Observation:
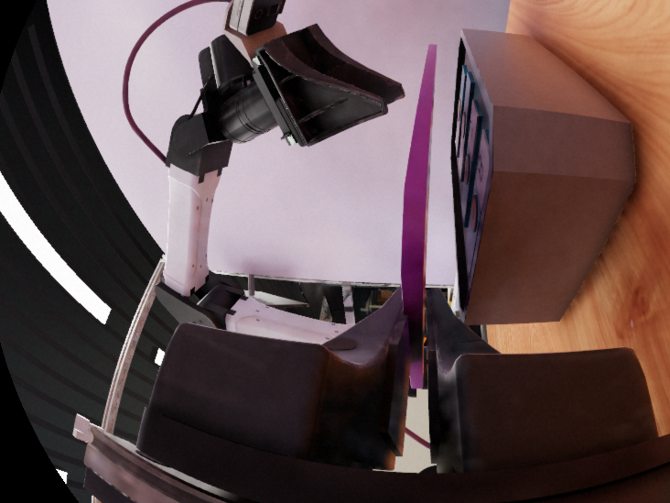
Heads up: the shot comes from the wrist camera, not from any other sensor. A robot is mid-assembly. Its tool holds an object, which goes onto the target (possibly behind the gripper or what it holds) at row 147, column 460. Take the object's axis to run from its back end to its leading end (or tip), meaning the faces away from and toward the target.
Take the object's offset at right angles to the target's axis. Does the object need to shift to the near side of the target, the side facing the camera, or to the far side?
far
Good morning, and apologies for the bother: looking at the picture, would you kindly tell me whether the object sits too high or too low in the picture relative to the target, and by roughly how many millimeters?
Too low, by 25.9 mm
